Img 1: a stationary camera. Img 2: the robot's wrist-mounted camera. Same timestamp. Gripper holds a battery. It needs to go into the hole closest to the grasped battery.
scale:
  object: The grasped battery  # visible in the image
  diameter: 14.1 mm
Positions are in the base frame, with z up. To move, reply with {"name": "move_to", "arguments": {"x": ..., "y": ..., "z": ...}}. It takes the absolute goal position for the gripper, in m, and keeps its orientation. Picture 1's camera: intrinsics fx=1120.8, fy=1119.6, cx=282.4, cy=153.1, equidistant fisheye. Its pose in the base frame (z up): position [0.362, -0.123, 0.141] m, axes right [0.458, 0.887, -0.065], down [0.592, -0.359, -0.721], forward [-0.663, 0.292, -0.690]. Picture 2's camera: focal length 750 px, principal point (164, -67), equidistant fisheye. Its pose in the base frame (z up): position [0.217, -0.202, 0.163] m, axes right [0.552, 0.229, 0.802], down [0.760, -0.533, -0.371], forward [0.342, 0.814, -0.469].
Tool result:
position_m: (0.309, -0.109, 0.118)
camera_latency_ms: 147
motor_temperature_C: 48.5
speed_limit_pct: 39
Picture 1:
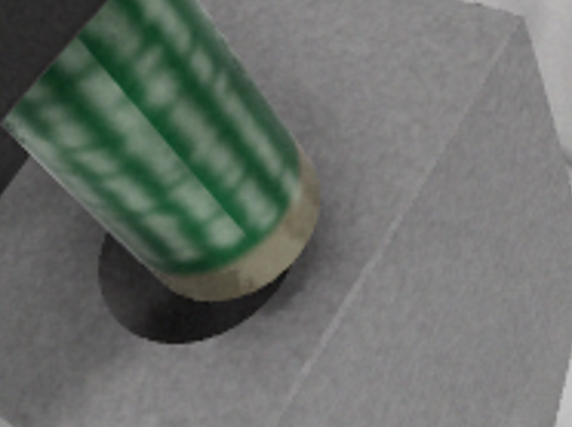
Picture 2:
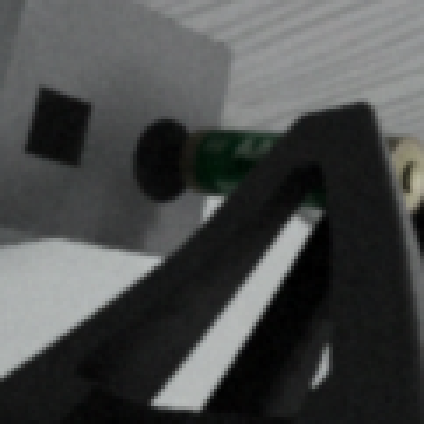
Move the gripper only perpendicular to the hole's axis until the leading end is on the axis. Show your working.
Now at (0.309, -0.109, 0.118)
Move by (-0.004, -0.004, -0.001)
x: 0.309 - 0.004 = 0.305
y: -0.109 - 0.004 = -0.113
z: 0.118 - 0.001 = 0.117
So: {"name": "move_to", "arguments": {"x": 0.305, "y": -0.113, "z": 0.117}}
